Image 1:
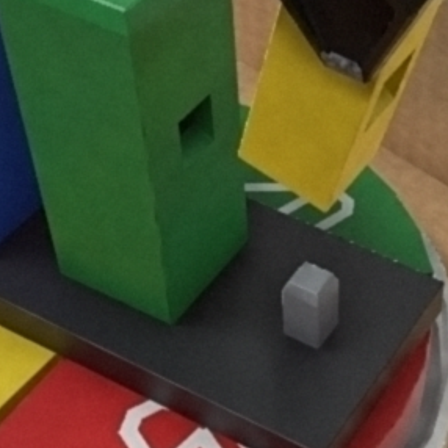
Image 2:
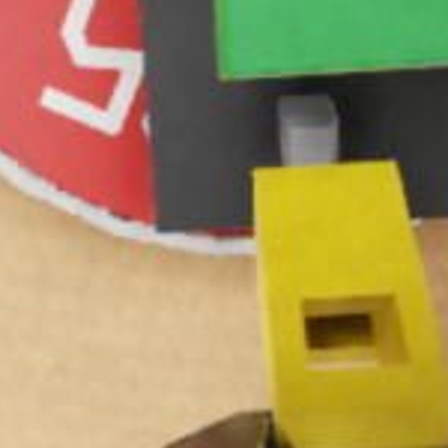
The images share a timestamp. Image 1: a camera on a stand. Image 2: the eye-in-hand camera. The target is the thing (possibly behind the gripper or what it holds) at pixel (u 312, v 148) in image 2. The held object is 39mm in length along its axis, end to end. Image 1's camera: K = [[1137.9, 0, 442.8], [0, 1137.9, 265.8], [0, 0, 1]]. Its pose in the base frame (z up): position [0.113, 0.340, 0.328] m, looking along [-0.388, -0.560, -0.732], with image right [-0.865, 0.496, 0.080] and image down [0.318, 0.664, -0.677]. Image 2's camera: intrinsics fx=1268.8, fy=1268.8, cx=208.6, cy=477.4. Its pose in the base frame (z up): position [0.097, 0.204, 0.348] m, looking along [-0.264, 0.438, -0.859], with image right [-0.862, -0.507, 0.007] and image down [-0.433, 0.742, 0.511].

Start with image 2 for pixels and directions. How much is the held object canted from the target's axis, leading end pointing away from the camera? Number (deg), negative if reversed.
-15
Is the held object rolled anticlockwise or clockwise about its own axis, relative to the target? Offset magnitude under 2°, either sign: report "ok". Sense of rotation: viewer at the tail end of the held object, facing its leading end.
ok
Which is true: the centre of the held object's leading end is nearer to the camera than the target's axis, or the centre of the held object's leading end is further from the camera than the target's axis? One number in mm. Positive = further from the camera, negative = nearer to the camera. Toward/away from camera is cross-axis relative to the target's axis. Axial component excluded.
0
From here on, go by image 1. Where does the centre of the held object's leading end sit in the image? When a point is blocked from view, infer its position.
[308, 155]
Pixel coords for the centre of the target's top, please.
[310, 277]
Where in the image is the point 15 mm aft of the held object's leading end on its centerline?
[335, 79]
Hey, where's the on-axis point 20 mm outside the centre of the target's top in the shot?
[309, 180]
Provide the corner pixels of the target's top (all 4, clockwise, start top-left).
[304, 257], [336, 272], [317, 296], [284, 282]
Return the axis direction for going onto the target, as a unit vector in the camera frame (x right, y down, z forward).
[-0.08, 0.68, 0.73]
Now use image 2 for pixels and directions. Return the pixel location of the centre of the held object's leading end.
[323, 223]
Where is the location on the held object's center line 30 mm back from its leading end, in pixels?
[356, 426]
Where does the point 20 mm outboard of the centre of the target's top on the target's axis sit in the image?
[326, 203]
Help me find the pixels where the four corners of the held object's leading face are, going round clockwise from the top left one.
[253, 167], [396, 158], [389, 274], [256, 282]
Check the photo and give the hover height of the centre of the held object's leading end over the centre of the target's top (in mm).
25 mm
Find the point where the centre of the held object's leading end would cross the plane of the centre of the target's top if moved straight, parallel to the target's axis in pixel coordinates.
[305, 150]
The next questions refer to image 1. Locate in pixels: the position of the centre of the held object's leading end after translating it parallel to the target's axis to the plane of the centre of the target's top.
[309, 280]
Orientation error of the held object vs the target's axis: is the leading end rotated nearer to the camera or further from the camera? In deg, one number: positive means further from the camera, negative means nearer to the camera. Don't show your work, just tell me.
8
